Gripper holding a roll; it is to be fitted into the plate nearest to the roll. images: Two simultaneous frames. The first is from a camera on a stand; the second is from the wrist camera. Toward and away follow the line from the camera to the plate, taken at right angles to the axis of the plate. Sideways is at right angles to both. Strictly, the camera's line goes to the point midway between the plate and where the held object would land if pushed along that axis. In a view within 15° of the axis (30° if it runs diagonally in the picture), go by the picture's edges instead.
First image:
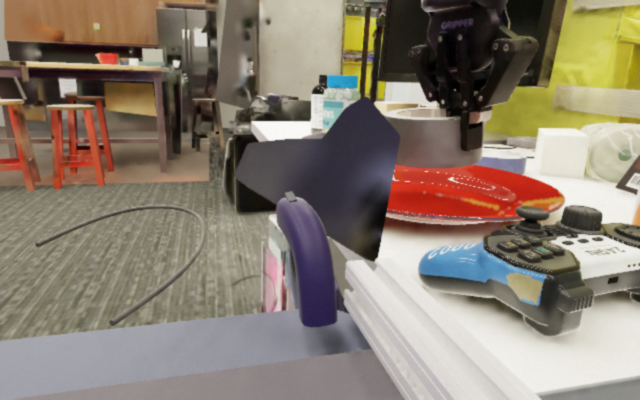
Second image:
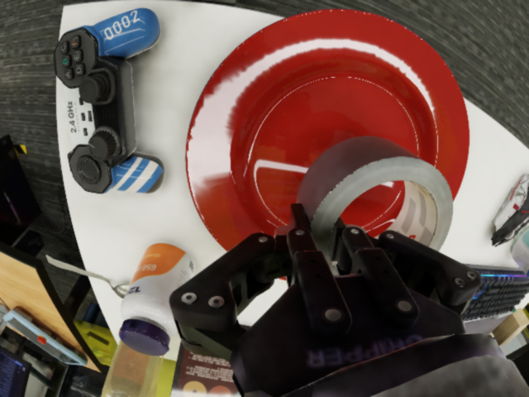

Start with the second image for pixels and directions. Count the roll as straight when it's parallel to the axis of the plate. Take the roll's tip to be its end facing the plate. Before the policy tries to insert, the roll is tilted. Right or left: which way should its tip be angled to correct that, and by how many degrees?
Right, 3 degrees

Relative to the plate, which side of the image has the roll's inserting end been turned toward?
Left

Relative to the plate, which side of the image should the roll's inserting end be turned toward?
Right

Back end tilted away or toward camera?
toward

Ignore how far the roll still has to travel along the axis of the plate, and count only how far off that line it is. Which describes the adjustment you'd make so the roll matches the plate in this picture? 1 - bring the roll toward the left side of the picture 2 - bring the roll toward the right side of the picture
1

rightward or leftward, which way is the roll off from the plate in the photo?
rightward

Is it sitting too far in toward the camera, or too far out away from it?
Too far out away from it
